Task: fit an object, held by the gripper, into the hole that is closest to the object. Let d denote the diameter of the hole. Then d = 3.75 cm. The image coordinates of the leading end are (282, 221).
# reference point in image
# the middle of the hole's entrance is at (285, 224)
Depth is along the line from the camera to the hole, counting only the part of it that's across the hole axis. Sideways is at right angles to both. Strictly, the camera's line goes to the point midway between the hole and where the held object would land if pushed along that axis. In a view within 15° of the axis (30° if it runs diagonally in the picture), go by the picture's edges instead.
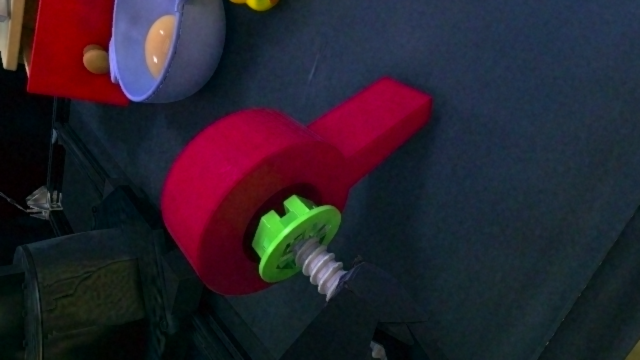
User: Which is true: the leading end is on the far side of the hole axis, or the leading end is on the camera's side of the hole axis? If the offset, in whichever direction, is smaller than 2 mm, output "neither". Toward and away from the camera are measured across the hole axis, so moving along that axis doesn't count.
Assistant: Camera's side
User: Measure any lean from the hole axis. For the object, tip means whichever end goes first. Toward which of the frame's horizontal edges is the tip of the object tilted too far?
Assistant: Toward the top edge
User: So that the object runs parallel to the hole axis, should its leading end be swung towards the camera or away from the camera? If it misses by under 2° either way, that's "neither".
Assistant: Away
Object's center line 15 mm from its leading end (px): (308, 251)
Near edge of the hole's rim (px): (263, 202)
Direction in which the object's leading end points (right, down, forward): [-0.64, -0.62, 0.46]
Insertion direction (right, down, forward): [-0.65, -0.51, 0.56]
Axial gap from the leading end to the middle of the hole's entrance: 3.2 mm
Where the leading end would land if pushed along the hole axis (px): (277, 216)
